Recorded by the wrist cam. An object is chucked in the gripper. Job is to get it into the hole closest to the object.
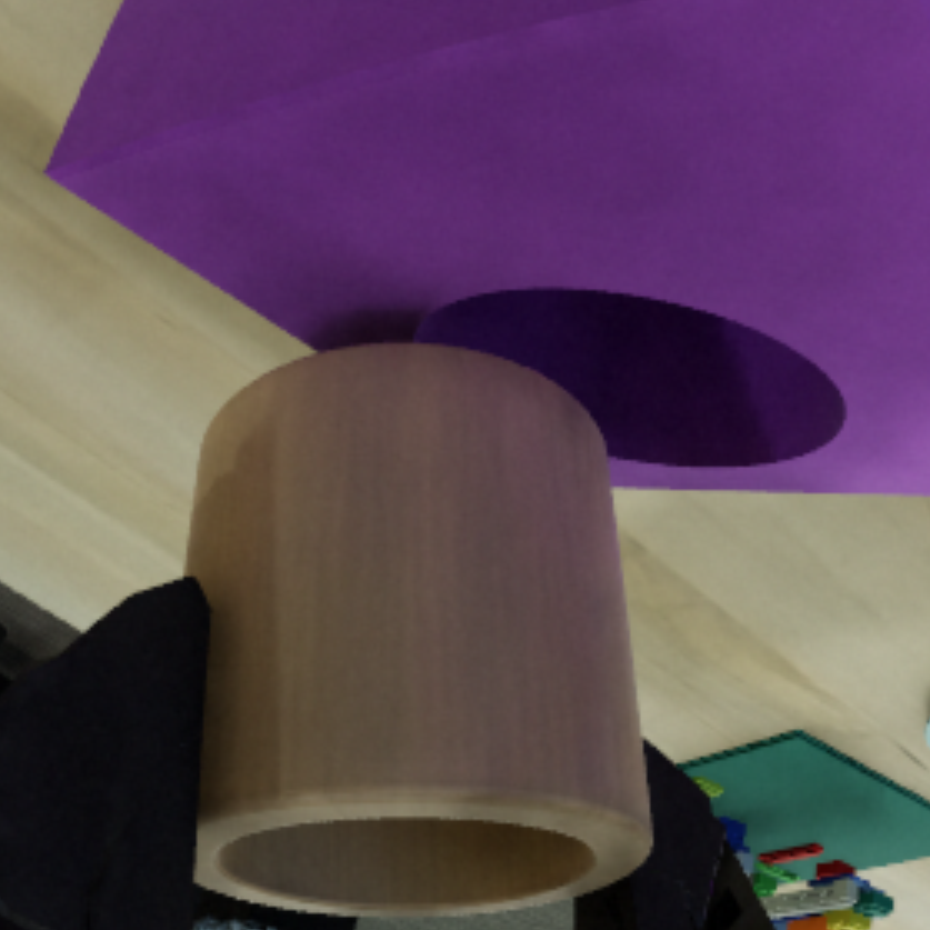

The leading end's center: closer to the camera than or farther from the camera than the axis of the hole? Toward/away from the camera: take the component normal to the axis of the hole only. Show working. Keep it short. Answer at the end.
Leading end at x=403, y=475, hole at x=626, y=392
Gap along the axis ≈ 15.7 mm
Pushed straight in, it lands at x=428, y=375
Its miss has a component of 25.9 px farther from the camera
Scale that way ≈ 2.46 px/mm
Offset = 25.9 / 2.46 = 10.5 mm
So: Farther

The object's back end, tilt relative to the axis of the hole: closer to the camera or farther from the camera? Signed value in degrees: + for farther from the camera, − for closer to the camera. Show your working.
If it were straight, the object would be seen about 76° from end-on
It's seen about 55° from end-on
Its back end leans 76 - 55 = 21° closer to the camera, so its leading end points farther from the camera
So: -21
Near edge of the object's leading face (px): x=395, y=338
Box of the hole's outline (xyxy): [414, 288, 845, 467]
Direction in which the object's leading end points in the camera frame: [-0.04, -0.80, 0.60]
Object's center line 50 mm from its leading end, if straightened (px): x=320, y=820
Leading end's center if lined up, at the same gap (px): x=606, y=500
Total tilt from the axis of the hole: 24°
